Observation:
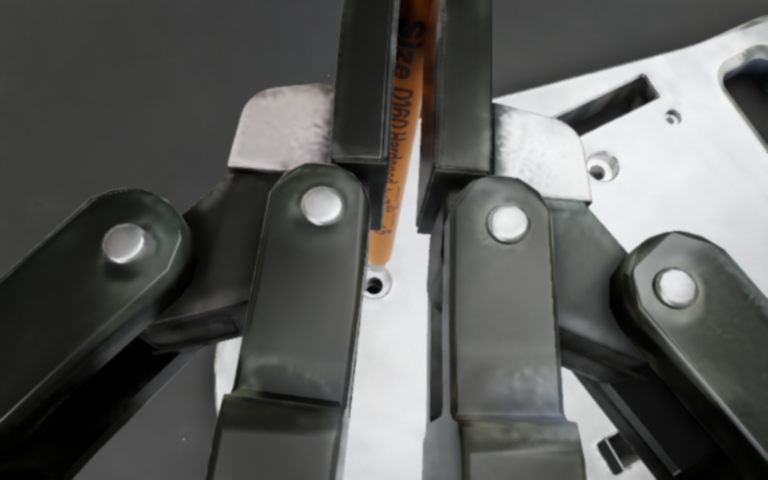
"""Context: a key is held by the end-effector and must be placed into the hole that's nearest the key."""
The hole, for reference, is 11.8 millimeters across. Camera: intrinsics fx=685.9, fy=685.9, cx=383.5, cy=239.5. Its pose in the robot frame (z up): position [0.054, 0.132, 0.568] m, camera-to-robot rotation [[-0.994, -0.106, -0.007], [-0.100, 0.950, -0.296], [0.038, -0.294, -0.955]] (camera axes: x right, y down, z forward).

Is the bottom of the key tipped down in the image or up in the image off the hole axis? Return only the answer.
Down
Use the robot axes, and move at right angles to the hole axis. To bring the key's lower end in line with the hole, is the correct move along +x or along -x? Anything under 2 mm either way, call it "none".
none
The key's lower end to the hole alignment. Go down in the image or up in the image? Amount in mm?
Up, 4.5 mm
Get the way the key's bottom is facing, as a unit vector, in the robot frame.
[0.01, 0.09, -1.00]
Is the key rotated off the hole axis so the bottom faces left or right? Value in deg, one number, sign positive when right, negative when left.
-1
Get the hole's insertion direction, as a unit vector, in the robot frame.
[0.00, 0.00, -1.00]
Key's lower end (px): (376, 266)
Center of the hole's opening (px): (374, 281)
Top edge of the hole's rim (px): (374, 265)
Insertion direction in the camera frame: [-0.04, 0.29, 0.96]
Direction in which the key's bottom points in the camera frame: [-0.06, 0.38, 0.92]
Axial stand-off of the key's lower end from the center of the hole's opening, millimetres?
Hard to tell from nearly end-on: probably 21 to 47 mm. A look from the side would settle it.
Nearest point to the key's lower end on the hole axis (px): (377, 252)
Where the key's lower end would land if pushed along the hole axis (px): (373, 293)
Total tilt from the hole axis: 5°
